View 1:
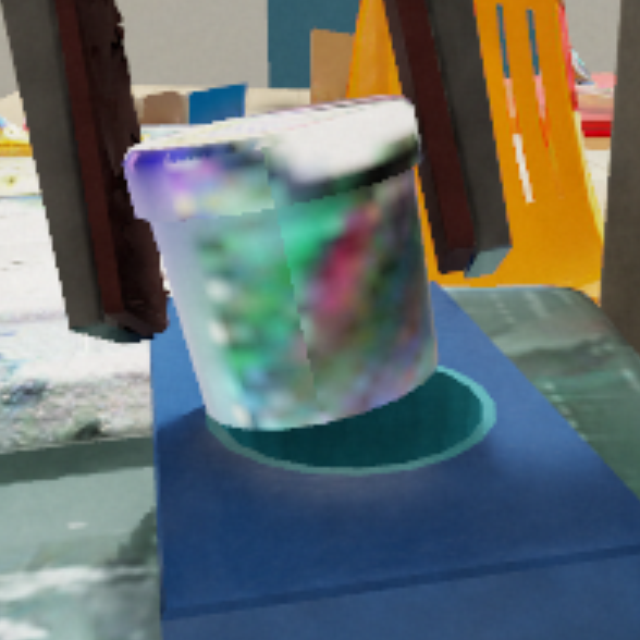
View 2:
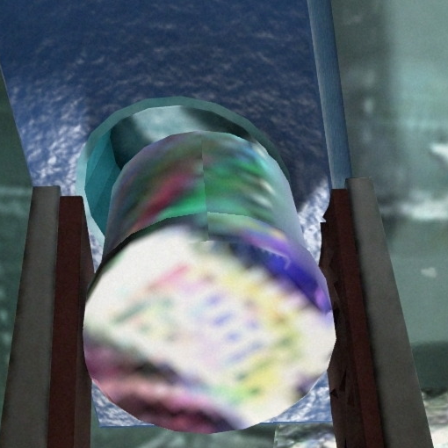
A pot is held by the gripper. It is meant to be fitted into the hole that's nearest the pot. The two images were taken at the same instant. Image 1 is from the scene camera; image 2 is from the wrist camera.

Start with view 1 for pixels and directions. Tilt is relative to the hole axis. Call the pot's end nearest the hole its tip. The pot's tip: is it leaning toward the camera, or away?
toward

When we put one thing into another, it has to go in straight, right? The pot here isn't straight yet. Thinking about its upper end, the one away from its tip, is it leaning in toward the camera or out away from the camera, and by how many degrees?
Out away from the camera, 3 degrees.

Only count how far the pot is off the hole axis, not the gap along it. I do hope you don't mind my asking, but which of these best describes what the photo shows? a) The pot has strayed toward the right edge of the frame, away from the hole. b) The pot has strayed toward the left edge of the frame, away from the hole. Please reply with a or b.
b

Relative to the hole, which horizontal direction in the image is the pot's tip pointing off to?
Right

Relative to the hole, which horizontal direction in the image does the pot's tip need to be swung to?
Left
